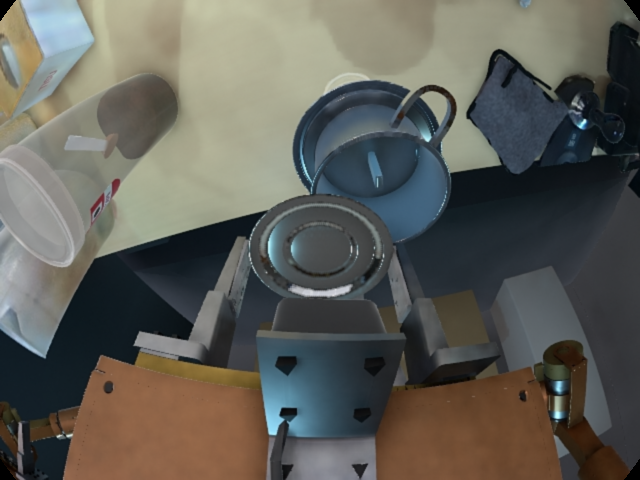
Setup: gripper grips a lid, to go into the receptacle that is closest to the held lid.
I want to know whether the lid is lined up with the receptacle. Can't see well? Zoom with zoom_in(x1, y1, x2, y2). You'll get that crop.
zoom_in(190, 60, 540, 410)
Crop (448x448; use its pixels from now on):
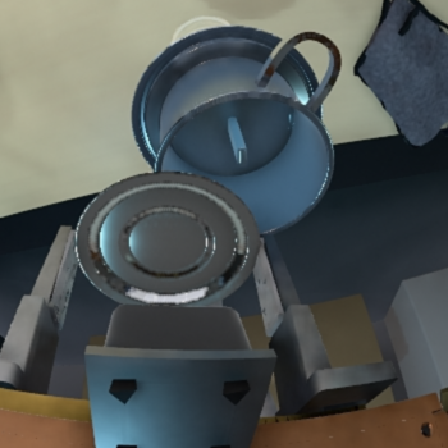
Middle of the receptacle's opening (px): [247, 177]
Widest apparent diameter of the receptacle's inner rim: 170 px
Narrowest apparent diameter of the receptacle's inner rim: 135 px
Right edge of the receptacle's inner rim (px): [327, 170]
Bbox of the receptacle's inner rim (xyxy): [160, 99, 326, 236]
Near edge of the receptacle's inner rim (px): [244, 98]
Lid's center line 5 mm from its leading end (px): [167, 250]
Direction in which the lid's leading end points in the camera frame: [0.01, -0.61, 0.79]
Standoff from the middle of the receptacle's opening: 0.72 cm
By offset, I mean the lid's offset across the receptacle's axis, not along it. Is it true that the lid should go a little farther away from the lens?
No
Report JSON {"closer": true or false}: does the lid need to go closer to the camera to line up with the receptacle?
{"closer": true}
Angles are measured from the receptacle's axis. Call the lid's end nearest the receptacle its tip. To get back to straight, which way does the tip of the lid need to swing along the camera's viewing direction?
Toward the camera
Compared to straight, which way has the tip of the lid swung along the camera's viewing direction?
Away from the camera
